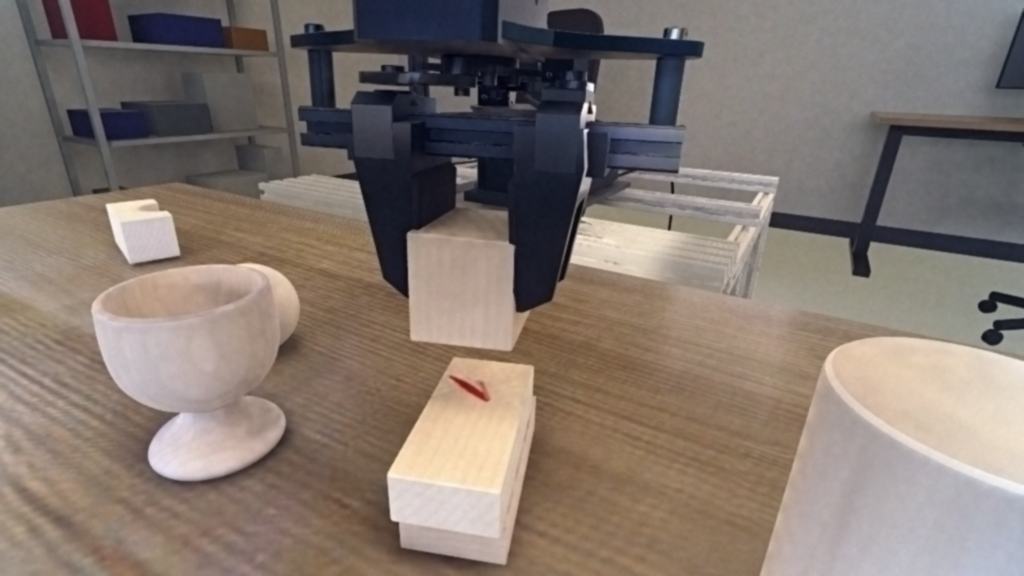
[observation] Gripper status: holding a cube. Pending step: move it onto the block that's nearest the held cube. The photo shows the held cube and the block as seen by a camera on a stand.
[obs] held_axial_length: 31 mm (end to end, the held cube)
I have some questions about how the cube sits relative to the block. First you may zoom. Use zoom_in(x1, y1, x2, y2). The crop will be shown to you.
zoom_in(270, 176, 670, 576)
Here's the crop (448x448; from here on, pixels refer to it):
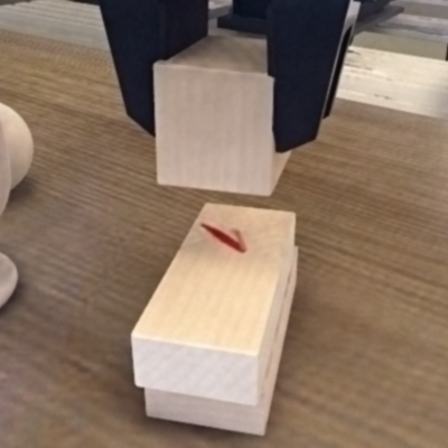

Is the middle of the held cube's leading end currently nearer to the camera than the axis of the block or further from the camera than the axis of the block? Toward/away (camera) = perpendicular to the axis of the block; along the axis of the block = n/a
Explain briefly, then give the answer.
Lower end at (229,165), block at (226,262)
Gap along the axis ≈ 23.2 mm
Pushed straight on, it lands at (229,239)
Its miss has a component of 22.7 px further from the camera
Scale that way ≈ 2.13 px/mm
Offset = 22.7 / 2.13 = 10.7 mm
So: further

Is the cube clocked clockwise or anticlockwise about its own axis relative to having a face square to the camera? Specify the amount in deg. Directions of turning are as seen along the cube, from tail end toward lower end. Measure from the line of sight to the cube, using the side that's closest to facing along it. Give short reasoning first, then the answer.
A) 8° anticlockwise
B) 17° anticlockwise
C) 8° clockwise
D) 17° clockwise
Across its lower end, its midline runs from (178,159) to (282,172)
Square to the camera, that would run from (175,166) to (283,165)
So it's rolled about 17° clockwise
So: D

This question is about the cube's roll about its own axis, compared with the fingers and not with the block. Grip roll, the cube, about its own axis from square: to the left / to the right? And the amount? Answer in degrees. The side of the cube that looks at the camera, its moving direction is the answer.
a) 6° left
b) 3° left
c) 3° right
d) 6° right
c

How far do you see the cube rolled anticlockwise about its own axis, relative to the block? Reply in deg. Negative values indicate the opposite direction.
-3

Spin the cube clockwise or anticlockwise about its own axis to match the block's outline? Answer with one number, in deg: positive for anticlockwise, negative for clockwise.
3

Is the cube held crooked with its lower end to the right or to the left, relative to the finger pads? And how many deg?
0°

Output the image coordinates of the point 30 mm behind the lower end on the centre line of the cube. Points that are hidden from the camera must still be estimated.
(229,56)

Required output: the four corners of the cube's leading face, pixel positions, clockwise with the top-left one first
(197,137), (293,149), (270,200), (156,184)

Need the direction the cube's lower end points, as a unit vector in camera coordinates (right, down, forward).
[-0.02, 0.93, 0.38]

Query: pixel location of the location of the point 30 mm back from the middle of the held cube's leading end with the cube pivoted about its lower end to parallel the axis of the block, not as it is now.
(229,55)

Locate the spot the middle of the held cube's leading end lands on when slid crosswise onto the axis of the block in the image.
(226,184)
